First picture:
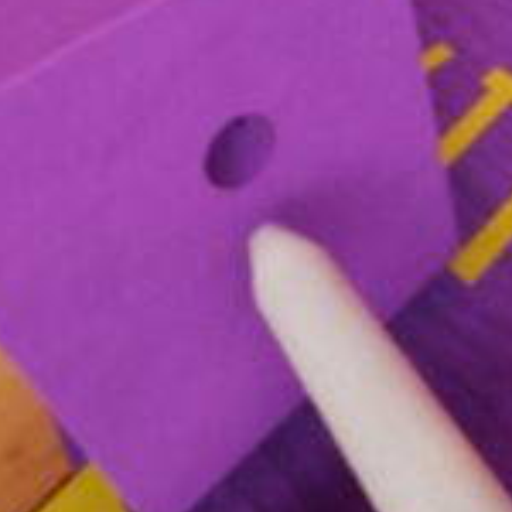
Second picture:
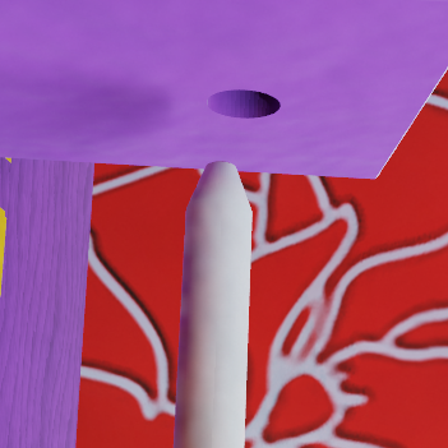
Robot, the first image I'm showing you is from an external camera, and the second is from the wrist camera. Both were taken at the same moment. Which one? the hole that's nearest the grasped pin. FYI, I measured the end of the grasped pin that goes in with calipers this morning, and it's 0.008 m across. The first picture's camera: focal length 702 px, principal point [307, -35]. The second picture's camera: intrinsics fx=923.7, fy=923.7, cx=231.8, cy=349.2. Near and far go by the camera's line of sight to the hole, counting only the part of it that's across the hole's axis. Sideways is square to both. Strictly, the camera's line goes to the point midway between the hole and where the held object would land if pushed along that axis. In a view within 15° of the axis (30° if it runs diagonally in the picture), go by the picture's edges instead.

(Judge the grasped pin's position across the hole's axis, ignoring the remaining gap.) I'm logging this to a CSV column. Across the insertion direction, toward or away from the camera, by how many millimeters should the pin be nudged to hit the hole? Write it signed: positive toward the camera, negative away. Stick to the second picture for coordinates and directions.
-4
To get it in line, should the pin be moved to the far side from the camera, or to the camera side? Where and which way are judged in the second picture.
To the far side from the camera, 4 mm.
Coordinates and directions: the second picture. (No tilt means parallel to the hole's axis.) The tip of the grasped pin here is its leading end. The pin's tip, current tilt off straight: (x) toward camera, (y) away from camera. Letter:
y
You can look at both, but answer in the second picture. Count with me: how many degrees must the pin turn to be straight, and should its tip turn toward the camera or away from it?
7 degrees, toward the camera.
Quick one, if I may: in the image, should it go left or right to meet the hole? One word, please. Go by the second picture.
right
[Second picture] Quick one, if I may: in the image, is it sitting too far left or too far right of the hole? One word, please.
left
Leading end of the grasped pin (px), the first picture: [265, 237]
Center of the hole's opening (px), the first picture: [241, 151]
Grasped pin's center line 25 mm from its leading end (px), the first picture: [413, 461]
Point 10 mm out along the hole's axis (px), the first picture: [292, 199]
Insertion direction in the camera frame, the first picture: [-0.59, -0.29, 0.75]
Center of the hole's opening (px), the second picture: [243, 104]
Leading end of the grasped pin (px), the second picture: [221, 166]
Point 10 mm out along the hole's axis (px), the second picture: [239, 180]
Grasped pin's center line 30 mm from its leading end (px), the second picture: [210, 408]
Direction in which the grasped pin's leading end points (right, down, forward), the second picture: [0.04, -0.97, 0.24]
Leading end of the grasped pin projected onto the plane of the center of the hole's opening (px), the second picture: [224, 91]
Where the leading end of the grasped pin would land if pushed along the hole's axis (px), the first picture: [219, 188]
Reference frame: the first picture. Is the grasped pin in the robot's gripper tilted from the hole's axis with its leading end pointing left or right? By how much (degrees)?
Right, 7°
